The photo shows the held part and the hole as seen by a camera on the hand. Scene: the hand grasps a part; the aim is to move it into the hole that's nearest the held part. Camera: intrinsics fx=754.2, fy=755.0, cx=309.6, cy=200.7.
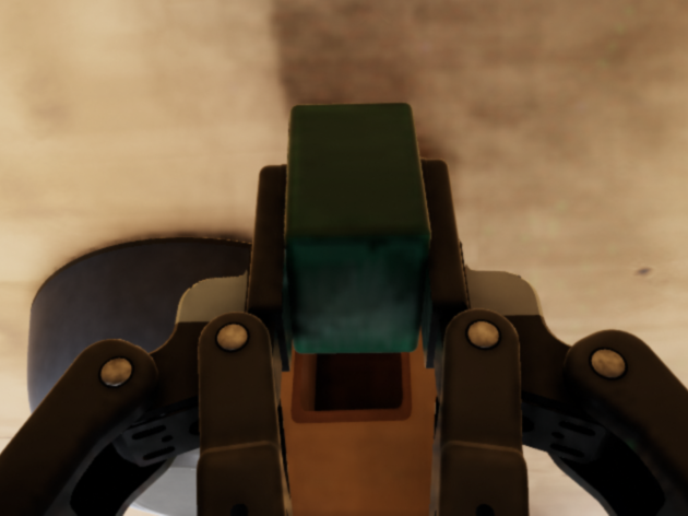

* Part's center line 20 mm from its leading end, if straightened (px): [340, 226]
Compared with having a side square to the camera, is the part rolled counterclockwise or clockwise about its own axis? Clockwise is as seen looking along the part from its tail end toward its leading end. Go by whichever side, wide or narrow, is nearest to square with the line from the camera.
Counterclockwise
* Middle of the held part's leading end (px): [352, 282]
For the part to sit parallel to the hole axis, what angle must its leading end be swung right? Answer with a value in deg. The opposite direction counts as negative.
8
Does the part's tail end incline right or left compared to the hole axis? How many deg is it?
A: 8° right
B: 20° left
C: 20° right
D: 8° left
A
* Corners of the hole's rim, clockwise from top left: [306, 285], [398, 280], [403, 408], [299, 411]
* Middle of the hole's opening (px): [351, 342]
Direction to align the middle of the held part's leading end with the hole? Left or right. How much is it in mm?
4 mm left
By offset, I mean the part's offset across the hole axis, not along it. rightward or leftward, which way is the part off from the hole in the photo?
rightward
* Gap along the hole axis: 45 mm
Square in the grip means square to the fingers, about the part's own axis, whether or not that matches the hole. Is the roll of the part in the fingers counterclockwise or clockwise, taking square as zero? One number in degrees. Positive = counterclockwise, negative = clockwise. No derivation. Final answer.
1
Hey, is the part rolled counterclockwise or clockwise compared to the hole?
Counterclockwise
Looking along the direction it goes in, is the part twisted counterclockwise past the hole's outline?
Yes.
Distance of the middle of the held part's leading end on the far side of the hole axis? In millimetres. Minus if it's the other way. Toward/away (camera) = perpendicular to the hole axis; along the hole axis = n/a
-13
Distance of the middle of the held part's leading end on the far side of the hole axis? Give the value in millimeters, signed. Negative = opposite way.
-13
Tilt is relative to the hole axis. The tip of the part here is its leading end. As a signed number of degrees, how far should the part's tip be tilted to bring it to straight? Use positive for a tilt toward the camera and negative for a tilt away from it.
-3°
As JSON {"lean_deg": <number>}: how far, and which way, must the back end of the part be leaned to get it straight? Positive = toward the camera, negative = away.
{"lean_deg": 3}
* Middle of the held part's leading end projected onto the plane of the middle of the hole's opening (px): [373, 380]
